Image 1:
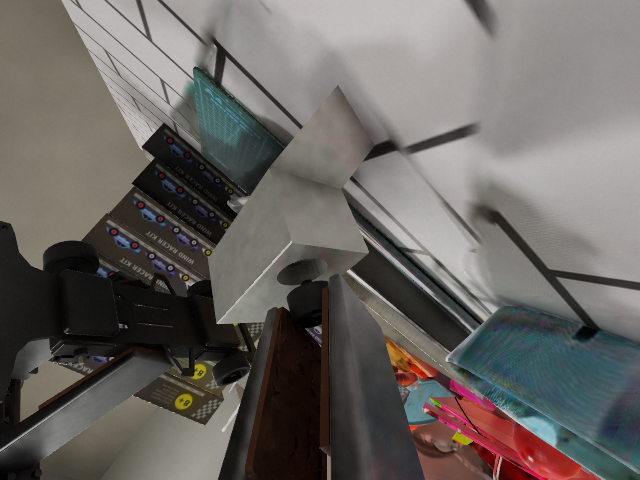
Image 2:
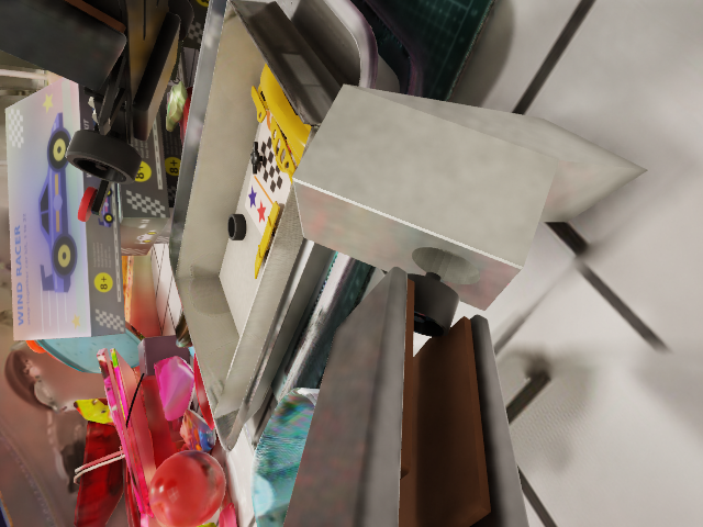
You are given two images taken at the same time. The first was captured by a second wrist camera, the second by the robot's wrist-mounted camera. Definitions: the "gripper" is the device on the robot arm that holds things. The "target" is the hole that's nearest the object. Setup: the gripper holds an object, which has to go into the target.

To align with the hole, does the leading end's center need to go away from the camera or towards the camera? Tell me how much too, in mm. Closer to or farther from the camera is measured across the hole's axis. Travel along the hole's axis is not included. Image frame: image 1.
2.6 mm towards
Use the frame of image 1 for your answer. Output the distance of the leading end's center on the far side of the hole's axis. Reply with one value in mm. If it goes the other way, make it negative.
2.6
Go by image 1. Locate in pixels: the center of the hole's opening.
x=302, y=272
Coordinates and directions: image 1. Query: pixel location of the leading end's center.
x=306, y=282
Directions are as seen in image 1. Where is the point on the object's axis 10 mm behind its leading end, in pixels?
x=314, y=309
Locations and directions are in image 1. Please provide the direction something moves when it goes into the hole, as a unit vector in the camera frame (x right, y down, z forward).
[-0.29, -0.81, 0.51]
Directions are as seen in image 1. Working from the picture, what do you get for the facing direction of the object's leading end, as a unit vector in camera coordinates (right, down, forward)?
[-0.29, -0.80, 0.53]
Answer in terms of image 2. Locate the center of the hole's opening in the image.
x=445, y=266
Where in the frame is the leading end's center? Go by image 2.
x=433, y=276
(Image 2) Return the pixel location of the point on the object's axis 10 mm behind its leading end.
x=420, y=311
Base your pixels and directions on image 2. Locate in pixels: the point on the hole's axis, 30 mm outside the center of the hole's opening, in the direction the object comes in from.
x=400, y=379
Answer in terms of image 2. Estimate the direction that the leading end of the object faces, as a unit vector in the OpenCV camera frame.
[0.38, -0.85, 0.35]
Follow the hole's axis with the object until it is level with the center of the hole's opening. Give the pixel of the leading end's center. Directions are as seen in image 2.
x=437, y=266
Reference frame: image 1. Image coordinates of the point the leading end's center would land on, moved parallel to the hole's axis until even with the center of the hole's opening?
x=304, y=275
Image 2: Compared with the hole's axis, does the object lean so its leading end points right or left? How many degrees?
1° left
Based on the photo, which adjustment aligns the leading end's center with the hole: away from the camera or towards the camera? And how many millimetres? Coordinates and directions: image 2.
2.0 mm towards
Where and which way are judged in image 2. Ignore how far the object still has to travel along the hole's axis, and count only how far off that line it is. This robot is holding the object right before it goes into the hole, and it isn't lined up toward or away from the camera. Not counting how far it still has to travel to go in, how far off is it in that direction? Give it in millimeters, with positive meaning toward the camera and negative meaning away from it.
-2.0 mm
